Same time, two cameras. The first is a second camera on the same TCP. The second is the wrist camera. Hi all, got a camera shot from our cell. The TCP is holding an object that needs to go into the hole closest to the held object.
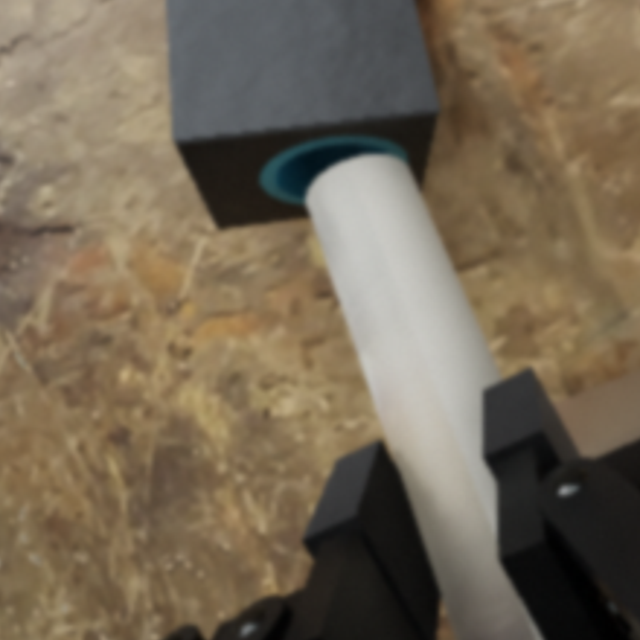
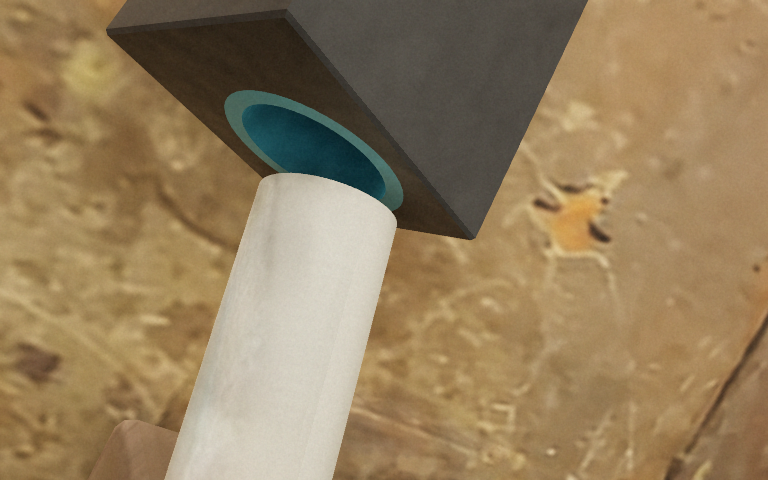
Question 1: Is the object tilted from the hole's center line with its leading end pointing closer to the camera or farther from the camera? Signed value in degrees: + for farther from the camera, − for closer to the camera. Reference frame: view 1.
+8

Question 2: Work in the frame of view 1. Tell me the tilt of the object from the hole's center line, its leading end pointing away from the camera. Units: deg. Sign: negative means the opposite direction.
+8

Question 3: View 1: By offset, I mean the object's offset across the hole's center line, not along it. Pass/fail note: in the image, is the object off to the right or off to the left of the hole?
Off to the right

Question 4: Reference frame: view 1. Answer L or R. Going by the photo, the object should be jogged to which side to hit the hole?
L
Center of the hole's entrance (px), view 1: [335, 173]
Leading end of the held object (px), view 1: [358, 187]
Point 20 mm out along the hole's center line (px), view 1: [352, 281]
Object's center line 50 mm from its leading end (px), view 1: [474, 487]
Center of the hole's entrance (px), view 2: [313, 156]
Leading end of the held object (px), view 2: [328, 204]
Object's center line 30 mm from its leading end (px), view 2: [260, 441]
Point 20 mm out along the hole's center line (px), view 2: [236, 289]
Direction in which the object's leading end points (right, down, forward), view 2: [0.24, -0.93, 0.29]
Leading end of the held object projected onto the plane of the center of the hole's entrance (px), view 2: [346, 173]
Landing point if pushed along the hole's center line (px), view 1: [354, 162]

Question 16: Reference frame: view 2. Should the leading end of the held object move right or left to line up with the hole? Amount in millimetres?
Left, 4.7 mm

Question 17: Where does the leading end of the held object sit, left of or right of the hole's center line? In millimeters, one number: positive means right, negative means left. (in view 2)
+4.7
